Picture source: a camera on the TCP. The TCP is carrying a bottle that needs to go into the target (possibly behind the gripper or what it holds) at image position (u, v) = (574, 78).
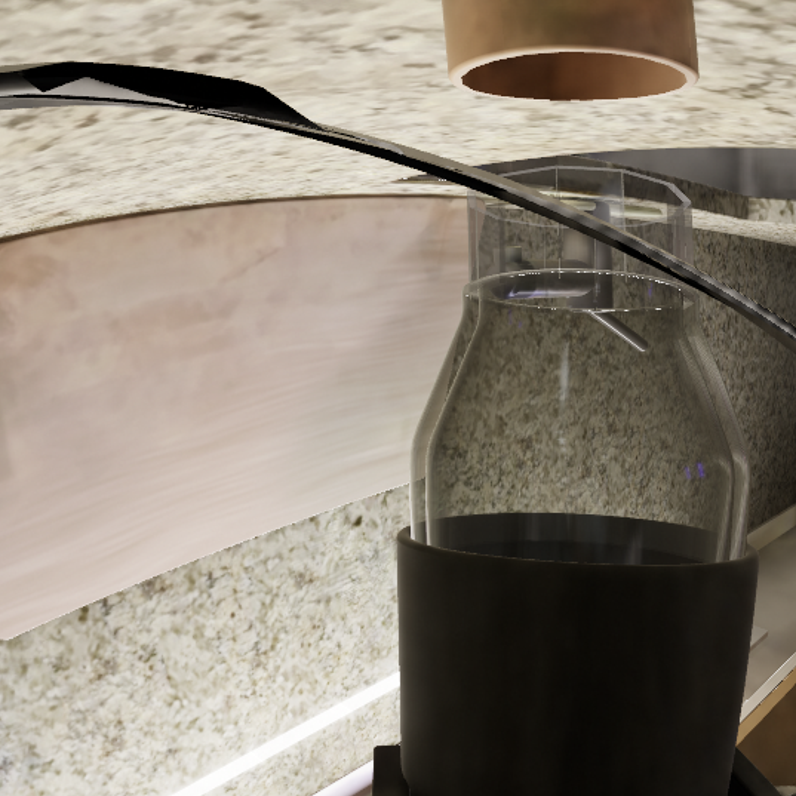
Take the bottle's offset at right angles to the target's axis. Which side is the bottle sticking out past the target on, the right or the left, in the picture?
left
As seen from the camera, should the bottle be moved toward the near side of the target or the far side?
far
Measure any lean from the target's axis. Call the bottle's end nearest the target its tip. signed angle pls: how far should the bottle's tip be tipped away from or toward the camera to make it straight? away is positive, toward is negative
-13°
